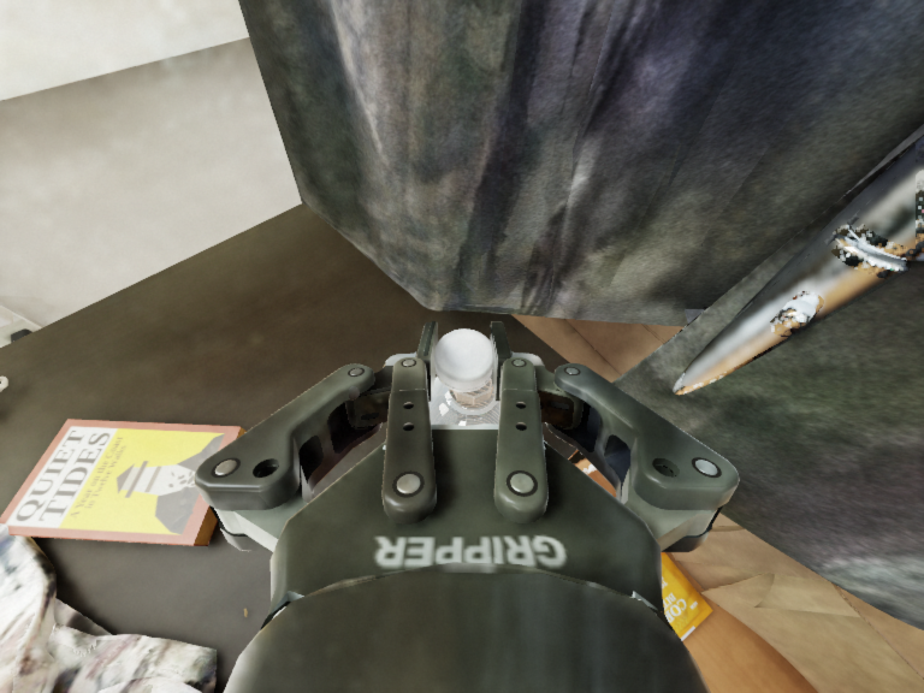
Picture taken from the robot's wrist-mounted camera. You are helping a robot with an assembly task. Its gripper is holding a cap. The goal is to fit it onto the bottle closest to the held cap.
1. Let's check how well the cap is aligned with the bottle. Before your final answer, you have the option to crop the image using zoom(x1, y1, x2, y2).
zoom(410, 310, 540, 440)
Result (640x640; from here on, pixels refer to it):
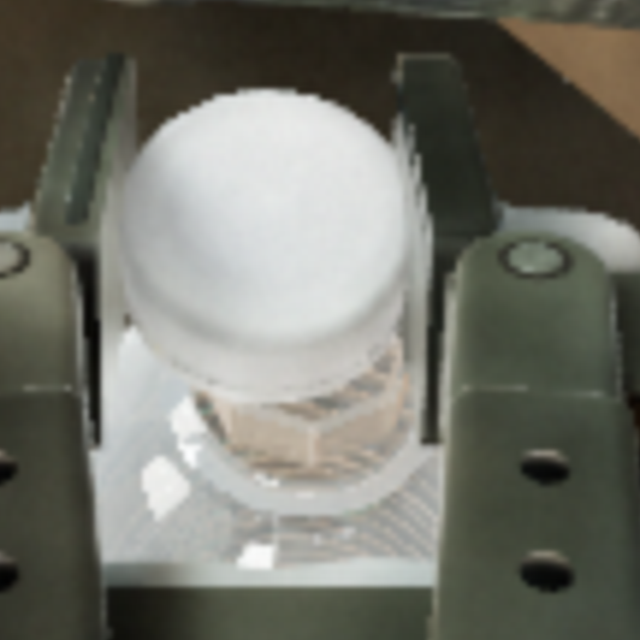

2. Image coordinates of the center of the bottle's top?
(306, 329)

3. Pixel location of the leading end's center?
(266, 272)

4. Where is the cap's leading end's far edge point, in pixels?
(269, 151)

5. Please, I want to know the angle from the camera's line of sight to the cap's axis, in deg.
29

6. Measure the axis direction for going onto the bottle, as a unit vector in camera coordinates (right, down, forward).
[0.01, 0.52, 0.85]

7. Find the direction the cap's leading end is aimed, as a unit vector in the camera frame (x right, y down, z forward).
[-0.01, 0.53, 0.85]

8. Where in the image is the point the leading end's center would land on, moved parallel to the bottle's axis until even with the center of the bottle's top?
(266, 308)

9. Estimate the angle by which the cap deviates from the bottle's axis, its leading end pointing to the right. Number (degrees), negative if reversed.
-1

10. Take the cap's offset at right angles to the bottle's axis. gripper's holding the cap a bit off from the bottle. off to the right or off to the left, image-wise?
to the left

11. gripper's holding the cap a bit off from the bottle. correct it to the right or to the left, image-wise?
to the right
